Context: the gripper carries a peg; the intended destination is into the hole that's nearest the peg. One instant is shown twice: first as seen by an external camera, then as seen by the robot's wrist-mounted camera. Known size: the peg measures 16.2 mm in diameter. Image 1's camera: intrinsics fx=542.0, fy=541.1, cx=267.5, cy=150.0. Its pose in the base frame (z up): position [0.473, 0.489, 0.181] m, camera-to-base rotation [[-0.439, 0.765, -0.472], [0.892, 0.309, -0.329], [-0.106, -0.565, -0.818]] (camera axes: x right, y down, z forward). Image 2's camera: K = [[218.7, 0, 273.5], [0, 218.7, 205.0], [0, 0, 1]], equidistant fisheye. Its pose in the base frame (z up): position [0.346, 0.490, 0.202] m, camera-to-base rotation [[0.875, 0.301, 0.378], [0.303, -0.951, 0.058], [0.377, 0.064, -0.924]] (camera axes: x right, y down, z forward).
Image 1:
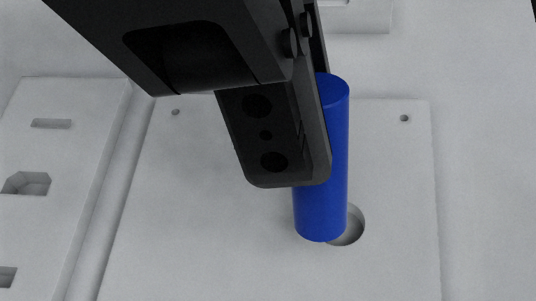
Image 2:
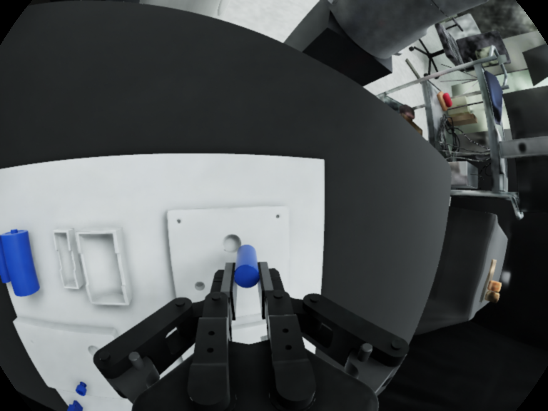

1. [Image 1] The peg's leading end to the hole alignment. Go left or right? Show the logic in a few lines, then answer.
Leading end at (320, 222), hole at (339, 222)
Gap along the axis ≈ 16.8 mm
Pushed straight in, it lands at (321, 245)
Its miss has a component of 17.9 px left
Scale that way ≈ 3.01 px/mm
Offset = 17.9 / 3.01 = 5.9 mm
Answer: right
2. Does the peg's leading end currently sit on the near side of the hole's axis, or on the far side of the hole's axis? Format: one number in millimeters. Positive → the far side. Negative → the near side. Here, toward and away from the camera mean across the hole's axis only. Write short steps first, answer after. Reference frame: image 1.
Image 1: leading end at (320, 222), hole at (339, 222)
Image 2: leading end at (246, 253), hole at (231, 243)
Let g be the gap along the axis, d the offset away from image 1's camera, and s the offset to the right in image 1
s ≈ -6.0 mm
In image 1 it looks -0.2 mm out along the axis: 0.45 g + 0.89 d + 0.03 s = -0.2
In image 2 it looks 14.3 mm out along the axis: 0.3 g - 0.51 d - 0.8 s = 14.3
Solving: g = 17.0 mm, d = -8.6 mm
Answer: -8.6
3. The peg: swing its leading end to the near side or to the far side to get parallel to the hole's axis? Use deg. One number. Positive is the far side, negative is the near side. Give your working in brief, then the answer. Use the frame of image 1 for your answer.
If it were straight, the peg would be seen about 27° from end-on
It's seen about 42° from end-on
Its tail end leans 42 - 27 = 15° to the far side, so its leading end points to the near side
Answer: +15
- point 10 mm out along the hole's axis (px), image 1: (339, 208)
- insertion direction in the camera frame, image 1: [0.11, 0.57, 0.82]
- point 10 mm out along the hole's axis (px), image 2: (234, 246)
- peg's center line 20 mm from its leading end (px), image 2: (246, 261)
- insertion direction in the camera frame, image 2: [-0.38, -0.06, 0.92]
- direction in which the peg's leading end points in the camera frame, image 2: [-0.12, -0.08, 0.99]
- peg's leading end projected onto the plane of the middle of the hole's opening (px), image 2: (241, 248)
